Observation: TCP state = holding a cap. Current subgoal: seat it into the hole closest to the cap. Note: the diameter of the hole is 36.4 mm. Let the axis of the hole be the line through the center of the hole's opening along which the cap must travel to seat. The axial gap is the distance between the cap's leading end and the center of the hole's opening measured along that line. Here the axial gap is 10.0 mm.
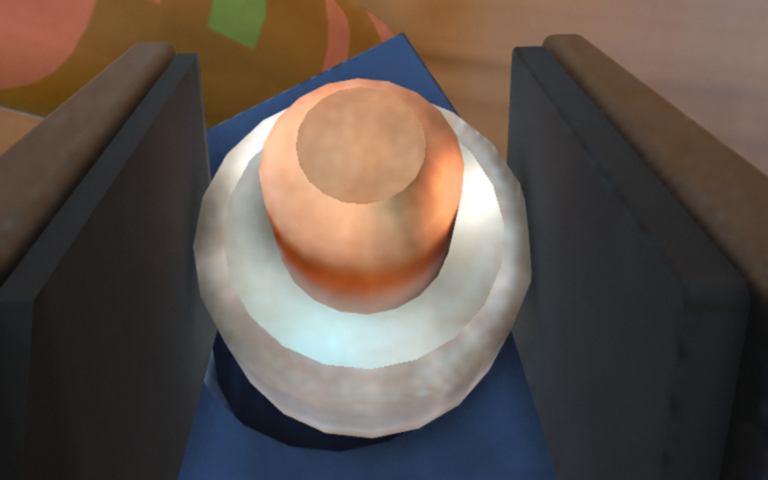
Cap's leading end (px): [366, 293]
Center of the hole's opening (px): [334, 295]
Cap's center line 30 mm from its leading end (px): [362, 179]
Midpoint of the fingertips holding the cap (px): [362, 181]
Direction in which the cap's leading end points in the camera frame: [-0.01, 0.35, 0.94]
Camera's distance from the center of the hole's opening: 10.9 cm
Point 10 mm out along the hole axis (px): [330, 270]
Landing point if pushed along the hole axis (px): [366, 317]
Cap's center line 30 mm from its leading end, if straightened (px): [362, 186]

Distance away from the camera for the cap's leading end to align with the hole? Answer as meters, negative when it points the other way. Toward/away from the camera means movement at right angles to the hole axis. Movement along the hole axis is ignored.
0.003

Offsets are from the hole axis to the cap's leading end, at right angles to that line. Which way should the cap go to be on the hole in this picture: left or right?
left

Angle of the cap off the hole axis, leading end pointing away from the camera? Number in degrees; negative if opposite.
-1.1
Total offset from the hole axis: 0.005 m
